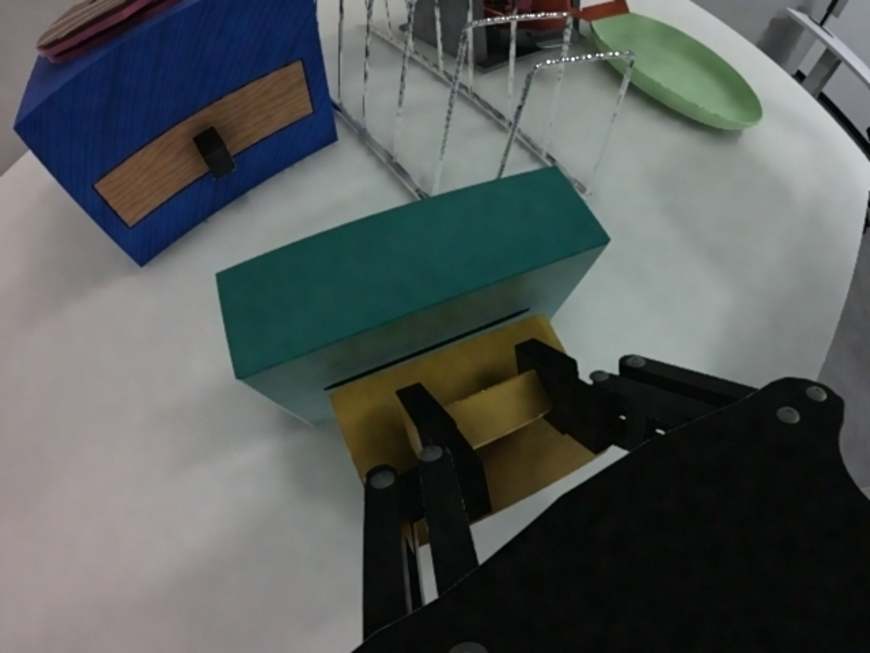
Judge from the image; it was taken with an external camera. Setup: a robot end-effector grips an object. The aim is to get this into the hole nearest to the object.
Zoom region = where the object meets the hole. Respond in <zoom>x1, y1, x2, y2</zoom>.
<zoom>240, 120, 640, 520</zoom>
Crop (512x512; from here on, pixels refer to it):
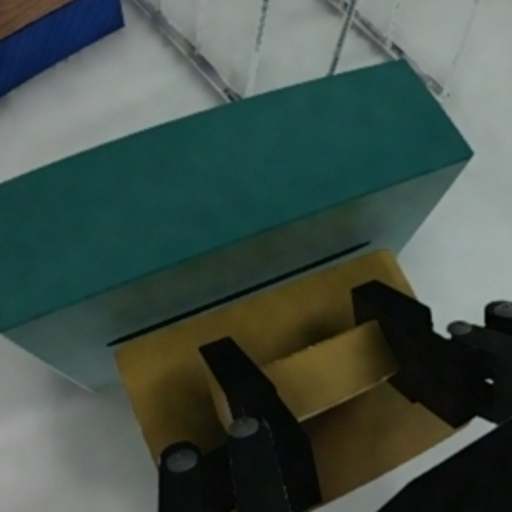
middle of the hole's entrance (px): (244, 292)
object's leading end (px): (260, 296)
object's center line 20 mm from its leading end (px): (297, 375)
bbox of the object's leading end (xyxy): [111, 244, 389, 352]
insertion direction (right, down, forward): [-0.40, -0.86, 0.33]
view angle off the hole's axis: 73°
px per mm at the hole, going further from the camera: 1.2
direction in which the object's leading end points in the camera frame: [-0.40, -0.85, 0.34]
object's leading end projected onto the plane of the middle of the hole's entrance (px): (252, 279)
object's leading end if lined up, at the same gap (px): (252, 308)
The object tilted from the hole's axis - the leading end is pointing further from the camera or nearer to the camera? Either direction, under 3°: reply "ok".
ok
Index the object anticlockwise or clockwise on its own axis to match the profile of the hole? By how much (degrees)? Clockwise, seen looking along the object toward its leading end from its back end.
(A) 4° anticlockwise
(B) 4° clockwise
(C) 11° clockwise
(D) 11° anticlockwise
A
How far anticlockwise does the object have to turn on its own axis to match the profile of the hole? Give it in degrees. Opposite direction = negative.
4
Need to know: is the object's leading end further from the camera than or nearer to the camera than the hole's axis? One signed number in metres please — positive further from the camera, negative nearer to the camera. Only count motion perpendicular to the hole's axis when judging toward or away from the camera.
-0.0072
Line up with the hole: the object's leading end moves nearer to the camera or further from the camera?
further
